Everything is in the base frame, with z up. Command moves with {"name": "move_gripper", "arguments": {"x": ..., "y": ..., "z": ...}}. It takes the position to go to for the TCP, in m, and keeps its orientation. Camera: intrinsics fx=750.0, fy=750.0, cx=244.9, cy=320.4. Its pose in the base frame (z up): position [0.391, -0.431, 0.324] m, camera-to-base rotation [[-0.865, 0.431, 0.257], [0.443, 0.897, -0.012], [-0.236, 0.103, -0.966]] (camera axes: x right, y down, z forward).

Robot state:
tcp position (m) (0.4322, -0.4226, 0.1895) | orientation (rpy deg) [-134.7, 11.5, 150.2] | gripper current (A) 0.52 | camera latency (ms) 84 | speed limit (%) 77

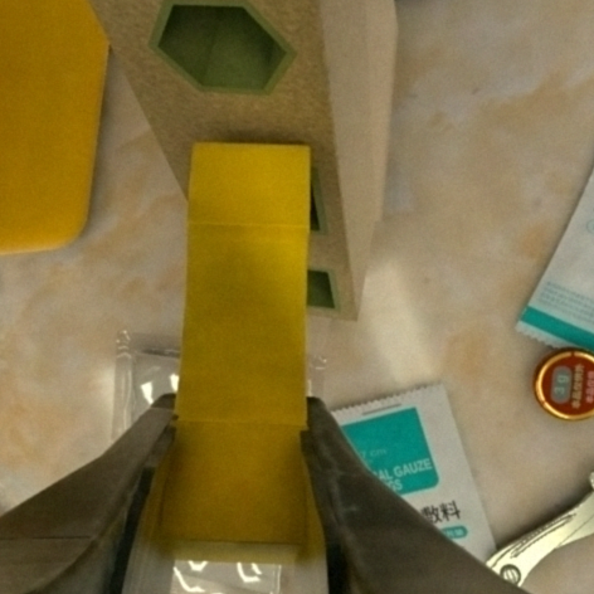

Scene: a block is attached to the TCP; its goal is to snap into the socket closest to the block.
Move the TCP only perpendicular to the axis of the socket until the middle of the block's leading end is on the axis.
{"name": "move_gripper", "arguments": {"x": 0.4370, "y": -0.4160, "z": 0.1738}}
